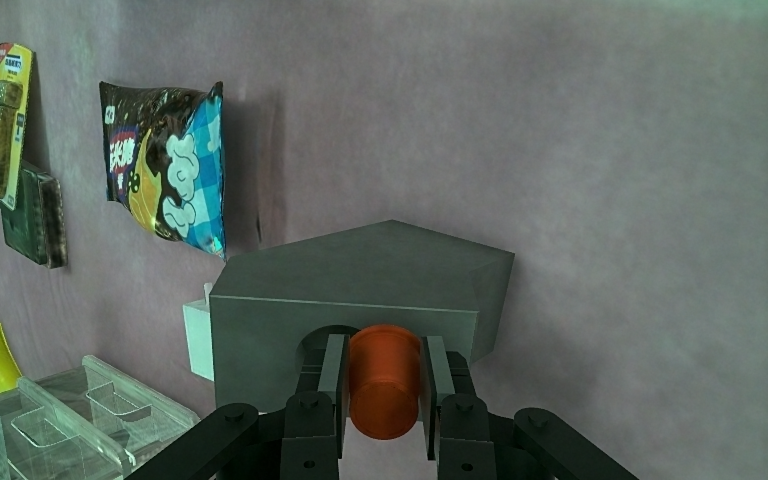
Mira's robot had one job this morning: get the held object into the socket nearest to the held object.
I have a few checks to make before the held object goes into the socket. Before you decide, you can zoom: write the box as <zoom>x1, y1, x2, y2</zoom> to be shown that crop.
<zoom>250, 150, 580, 480</zoom>
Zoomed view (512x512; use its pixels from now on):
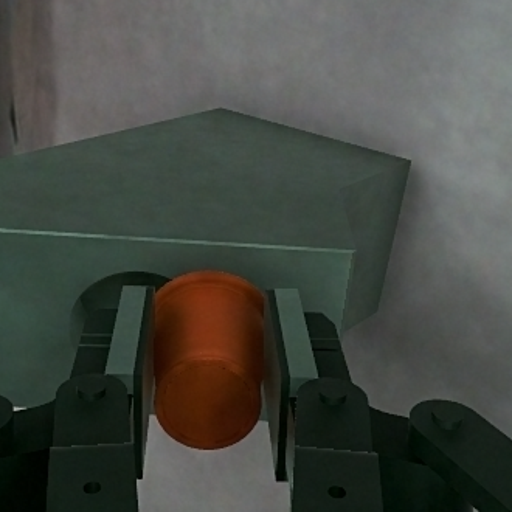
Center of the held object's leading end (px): [208, 331]
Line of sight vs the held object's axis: 30°

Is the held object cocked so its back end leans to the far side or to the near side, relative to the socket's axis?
Near side

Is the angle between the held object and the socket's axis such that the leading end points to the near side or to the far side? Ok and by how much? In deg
Far side, 6°

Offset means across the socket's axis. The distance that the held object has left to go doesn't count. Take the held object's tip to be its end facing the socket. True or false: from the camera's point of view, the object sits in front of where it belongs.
True
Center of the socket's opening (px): [138, 330]
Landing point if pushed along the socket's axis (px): [208, 313]

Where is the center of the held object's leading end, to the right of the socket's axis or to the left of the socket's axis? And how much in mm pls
Right, 16.4 mm

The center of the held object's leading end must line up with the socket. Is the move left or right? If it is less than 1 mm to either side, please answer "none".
Left
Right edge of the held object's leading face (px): [276, 335]
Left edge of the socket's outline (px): [68, 326]

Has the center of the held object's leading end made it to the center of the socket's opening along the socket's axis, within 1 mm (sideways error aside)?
No
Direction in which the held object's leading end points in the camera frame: [0.01, -0.31, 0.95]

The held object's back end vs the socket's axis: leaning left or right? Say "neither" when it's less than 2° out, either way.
neither
